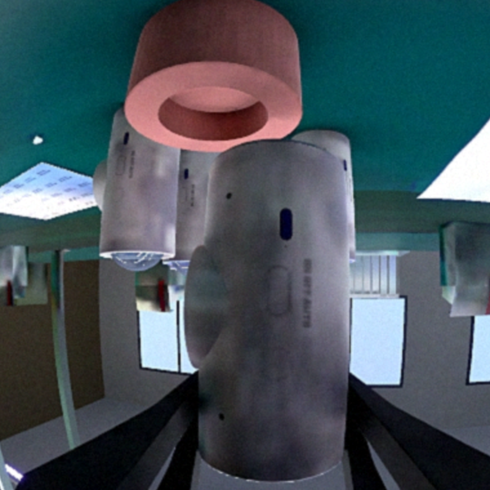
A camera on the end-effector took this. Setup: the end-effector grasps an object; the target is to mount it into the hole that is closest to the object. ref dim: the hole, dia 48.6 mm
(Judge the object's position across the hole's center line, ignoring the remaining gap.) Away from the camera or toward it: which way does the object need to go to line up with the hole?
away
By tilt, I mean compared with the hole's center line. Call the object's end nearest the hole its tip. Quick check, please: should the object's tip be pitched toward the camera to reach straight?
Yes
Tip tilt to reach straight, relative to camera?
7° toward the camera.
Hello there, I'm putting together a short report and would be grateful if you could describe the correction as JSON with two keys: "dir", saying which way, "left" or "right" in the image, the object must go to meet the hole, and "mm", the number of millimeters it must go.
{"dir": "left", "mm": 26}
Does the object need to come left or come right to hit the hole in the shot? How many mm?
Left, 26 mm
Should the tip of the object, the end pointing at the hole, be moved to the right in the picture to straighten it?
No
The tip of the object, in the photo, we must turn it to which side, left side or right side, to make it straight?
left
